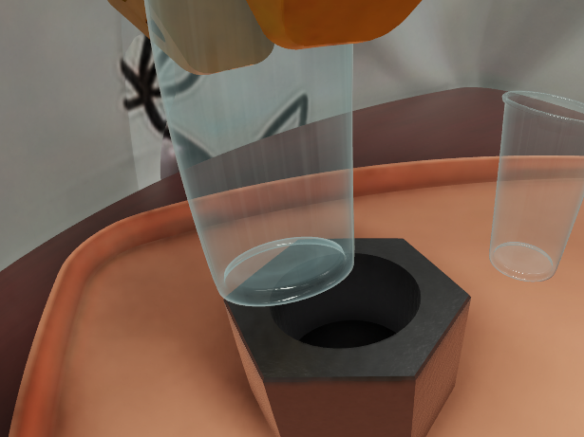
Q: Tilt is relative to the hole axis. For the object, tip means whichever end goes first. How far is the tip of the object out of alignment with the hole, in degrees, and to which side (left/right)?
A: 3 degrees, right
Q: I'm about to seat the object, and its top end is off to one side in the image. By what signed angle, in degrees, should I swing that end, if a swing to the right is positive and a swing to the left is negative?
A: 3°
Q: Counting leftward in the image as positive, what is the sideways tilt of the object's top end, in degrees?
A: 3°
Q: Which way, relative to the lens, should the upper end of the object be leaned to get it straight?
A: Toward the lens
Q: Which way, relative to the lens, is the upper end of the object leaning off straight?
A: Away from the lens
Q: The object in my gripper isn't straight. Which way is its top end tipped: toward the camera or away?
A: Away from the camera.
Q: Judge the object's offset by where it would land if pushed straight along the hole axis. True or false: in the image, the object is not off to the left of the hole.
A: False
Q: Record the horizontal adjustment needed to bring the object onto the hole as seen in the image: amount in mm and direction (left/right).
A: 10.1 mm right
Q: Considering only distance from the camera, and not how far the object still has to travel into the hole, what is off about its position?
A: It is too close to the camera
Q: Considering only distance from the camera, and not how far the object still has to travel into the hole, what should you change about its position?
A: Move it farther from the camera
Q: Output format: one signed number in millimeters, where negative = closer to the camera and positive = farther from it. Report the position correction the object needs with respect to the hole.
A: 4.8
